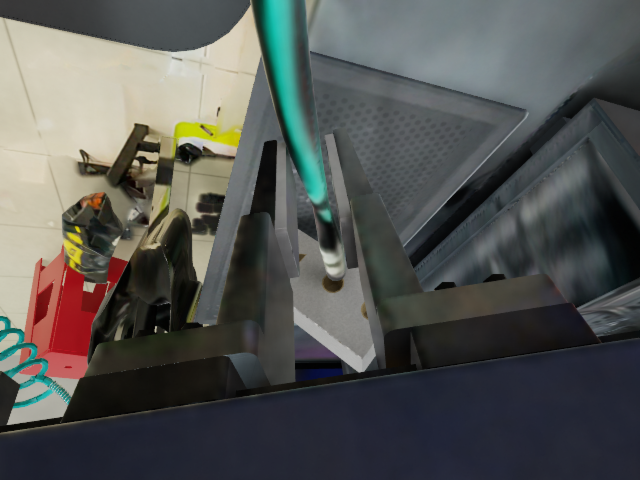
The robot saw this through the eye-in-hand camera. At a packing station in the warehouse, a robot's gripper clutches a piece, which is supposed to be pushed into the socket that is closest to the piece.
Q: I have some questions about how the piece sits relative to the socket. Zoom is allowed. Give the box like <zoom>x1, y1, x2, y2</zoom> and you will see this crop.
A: <zoom>300, 210, 400, 310</zoom>
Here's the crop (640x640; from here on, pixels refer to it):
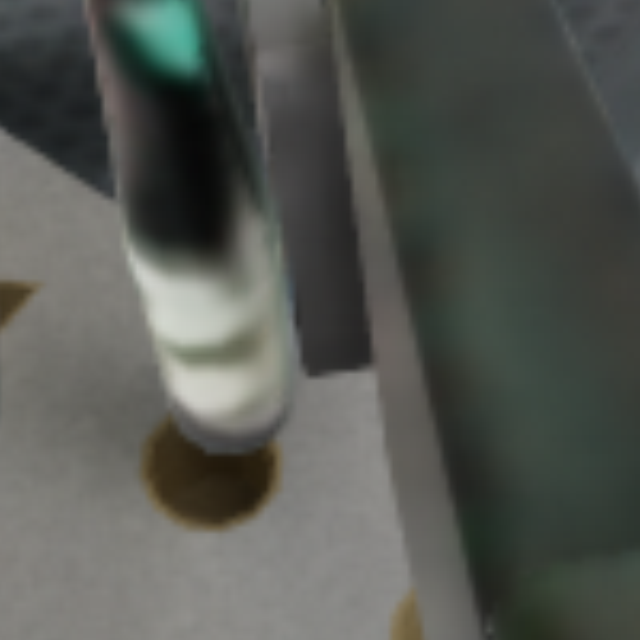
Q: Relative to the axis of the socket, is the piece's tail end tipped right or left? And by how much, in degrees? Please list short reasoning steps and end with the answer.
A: Leading end at (231,398)
50 mm back along its center line: (185,91)
If it were straight, that would be at (197,71)
The difference has a component of 14.9 px left
At about 14.27 px/mm, that's 14.9 / 14.27 = 1.0 mm
Its tail end leans asin(1.0 / 50) = 1° that way, so its leading end points right
Answer: 1° left
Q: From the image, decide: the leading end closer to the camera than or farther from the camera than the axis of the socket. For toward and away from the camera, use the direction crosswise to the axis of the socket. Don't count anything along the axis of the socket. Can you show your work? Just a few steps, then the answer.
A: Leading end at (231,398), socket at (211,465)
Gap along the axis ≈ 18.8 mm
Pushed straight in, it lands at (241,489)
Its miss has a component of 27.6 px closer to the camera
Scale that way ≈ 9.66 px/mm
Offset = 27.6 / 9.66 = 2.9 mm
Answer: Closer
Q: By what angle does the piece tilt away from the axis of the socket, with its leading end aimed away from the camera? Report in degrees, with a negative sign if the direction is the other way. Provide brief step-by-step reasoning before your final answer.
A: If it were straight, the piece would be seen about 27° from end-on
It's seen about 26° from end-on
Its tail end leans 27 - 26 = 1° closer to the camera, so its leading end points farther from the camera
Answer: 1
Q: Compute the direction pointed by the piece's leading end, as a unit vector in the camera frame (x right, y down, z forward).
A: [0.10, 0.50, 0.86]
